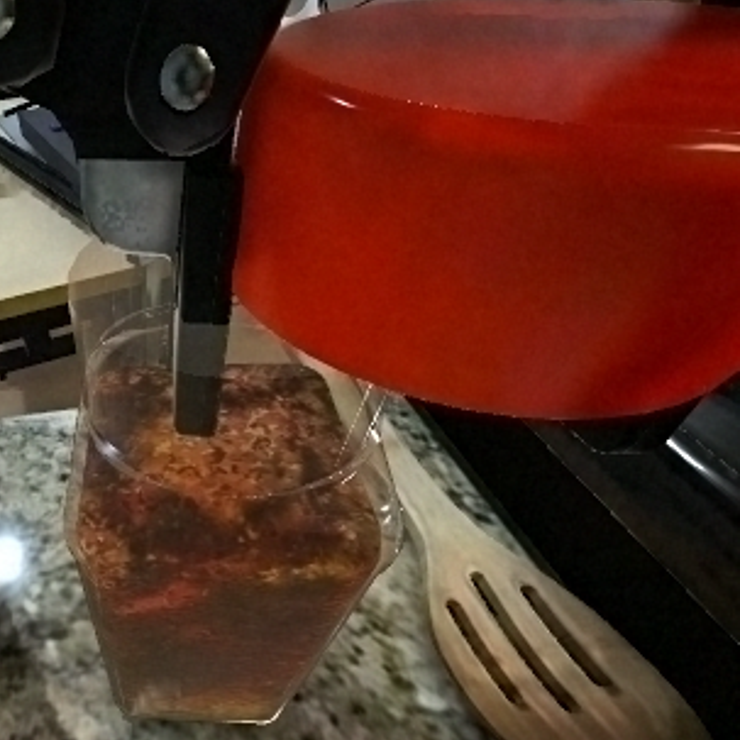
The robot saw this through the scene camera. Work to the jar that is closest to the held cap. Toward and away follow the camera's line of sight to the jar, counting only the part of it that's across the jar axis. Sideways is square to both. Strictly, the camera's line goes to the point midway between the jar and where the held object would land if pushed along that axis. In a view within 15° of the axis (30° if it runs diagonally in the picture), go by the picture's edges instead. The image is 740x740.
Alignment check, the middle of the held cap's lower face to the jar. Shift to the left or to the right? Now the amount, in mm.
25.6 mm left

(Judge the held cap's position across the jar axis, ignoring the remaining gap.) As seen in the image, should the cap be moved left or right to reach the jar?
Left

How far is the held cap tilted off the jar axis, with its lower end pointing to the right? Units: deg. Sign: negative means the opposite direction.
-1

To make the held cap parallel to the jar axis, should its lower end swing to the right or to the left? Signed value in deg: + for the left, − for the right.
-1

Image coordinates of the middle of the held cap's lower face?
(443, 261)

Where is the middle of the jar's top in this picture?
(237, 265)

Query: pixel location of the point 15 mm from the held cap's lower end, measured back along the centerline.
(510, 126)

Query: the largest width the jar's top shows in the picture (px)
364

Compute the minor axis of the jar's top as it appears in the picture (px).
183

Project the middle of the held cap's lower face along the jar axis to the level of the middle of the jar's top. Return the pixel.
(432, 284)
